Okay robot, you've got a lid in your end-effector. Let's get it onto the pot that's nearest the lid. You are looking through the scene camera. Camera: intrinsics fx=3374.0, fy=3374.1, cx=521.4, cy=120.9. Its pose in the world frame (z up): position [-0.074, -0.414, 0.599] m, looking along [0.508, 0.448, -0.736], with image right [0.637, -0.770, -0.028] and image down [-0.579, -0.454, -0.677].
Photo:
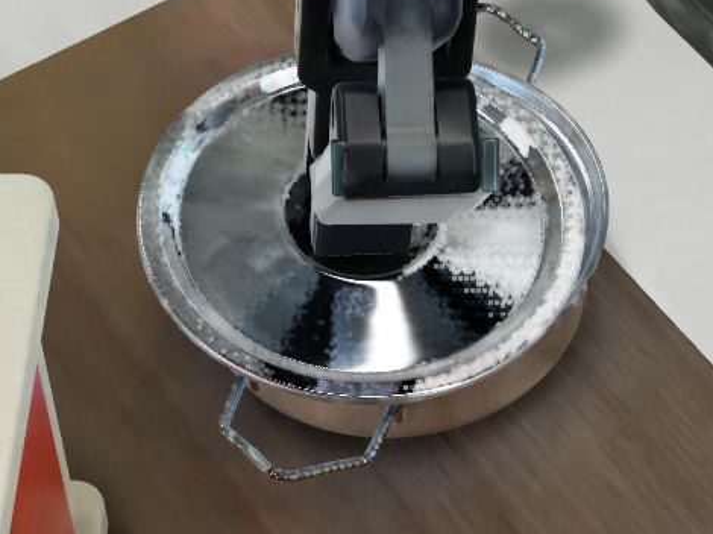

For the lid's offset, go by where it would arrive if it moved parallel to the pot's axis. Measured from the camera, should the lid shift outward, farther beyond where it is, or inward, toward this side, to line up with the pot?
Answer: Outward

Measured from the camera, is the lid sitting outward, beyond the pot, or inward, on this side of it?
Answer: Inward

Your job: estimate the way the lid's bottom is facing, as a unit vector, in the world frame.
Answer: [-0.02, 0.12, -0.99]

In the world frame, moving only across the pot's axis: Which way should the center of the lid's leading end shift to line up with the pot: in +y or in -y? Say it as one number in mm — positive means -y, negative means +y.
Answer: -4.1

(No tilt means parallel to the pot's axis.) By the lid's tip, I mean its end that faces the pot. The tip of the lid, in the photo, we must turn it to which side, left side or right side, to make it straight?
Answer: right

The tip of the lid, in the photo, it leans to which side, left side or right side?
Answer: left

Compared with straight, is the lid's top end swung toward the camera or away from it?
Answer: The top end is swung toward the camera.

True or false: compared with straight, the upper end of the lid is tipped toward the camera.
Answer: True

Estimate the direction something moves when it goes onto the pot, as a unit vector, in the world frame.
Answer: [0.00, 0.00, -1.00]
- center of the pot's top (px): (388, 208)
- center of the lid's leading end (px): (361, 223)
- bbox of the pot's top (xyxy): [167, 50, 608, 381]
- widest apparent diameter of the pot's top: 442 px
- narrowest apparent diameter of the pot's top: 332 px
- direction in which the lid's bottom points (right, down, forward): [-0.08, 0.63, 0.77]
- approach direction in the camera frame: [0.03, 0.68, 0.74]
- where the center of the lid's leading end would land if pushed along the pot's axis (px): (364, 252)
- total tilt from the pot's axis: 7°
